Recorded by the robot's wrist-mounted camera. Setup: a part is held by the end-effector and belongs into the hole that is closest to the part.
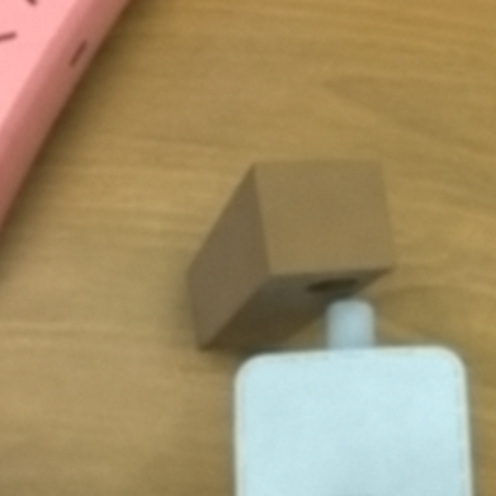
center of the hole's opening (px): [331, 285]
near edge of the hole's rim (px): [330, 279]
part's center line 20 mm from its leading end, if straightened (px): [364, 401]
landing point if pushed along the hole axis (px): [346, 292]
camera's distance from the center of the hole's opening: 15.9 cm
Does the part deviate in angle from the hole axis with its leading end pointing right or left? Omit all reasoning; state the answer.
right
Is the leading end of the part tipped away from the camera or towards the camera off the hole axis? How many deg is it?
14 degrees away
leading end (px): [349, 308]
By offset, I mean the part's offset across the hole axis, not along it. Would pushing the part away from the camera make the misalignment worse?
Yes
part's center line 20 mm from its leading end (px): [352, 397]
